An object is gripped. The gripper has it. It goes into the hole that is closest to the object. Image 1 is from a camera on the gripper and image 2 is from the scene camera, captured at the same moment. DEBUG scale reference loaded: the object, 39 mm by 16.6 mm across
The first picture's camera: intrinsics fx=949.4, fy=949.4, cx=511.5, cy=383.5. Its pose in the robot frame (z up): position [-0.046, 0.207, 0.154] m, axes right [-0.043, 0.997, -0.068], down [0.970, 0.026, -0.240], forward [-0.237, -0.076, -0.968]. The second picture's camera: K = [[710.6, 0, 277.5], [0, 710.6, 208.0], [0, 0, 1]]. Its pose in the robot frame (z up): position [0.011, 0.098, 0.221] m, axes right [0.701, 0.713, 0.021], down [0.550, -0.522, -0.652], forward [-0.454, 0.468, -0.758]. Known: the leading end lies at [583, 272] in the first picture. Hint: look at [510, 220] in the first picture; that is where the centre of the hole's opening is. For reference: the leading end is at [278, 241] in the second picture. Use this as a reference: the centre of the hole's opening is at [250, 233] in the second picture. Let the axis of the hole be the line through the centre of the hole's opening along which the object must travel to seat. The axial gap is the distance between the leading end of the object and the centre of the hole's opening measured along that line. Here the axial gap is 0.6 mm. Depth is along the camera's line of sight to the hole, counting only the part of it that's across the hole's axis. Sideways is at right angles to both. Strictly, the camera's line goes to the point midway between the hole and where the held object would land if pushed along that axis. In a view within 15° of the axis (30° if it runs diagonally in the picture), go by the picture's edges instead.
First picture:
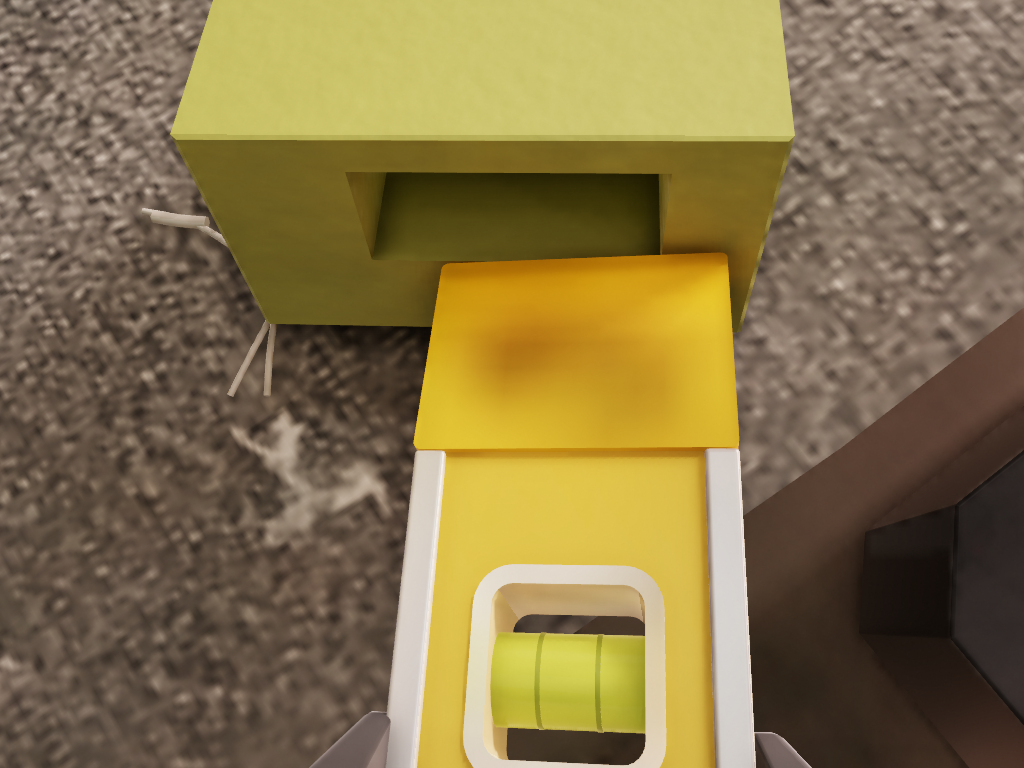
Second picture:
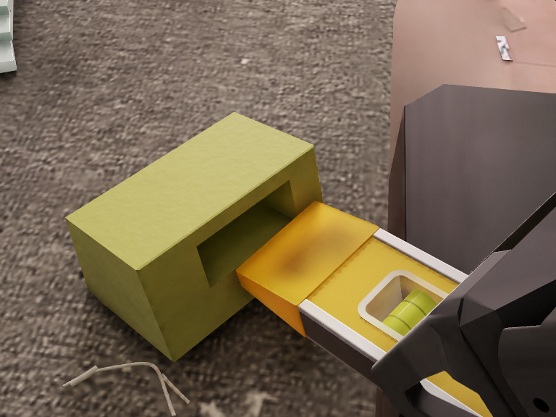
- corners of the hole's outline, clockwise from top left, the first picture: [345, 172], [672, 173], [660, 263], [372, 260]
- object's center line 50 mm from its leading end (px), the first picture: [573, 633]
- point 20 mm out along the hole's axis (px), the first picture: [500, 349]
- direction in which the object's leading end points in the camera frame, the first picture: [0.06, -0.90, 0.44]
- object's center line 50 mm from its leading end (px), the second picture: [393, 312]
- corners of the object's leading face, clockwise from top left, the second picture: [234, 269], [314, 199], [318, 215], [240, 285]
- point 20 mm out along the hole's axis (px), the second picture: [292, 257]
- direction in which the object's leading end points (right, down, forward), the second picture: [-0.69, -0.40, 0.60]
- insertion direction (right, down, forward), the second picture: [-0.68, -0.35, 0.64]
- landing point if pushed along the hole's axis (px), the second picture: [277, 241]
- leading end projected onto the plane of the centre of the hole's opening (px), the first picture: [583, 269]
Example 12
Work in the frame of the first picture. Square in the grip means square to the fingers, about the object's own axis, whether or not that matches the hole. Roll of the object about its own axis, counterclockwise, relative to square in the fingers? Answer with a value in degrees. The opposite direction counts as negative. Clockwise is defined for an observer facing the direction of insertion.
6
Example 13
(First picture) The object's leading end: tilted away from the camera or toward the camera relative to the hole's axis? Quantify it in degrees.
toward, 3°
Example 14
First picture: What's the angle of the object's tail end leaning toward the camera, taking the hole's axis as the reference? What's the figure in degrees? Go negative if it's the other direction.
-3
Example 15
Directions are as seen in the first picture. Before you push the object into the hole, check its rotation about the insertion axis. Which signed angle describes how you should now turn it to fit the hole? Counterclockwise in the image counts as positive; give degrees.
-5°
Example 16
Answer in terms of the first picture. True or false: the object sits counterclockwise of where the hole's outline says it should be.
True.
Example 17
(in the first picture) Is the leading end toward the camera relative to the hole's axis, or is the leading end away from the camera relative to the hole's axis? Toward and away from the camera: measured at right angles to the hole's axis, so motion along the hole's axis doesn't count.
away
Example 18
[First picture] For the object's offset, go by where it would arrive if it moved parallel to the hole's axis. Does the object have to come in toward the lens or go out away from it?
in
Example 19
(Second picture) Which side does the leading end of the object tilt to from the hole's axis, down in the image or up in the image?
up
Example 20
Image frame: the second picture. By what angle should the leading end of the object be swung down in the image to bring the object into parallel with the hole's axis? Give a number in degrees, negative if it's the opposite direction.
2
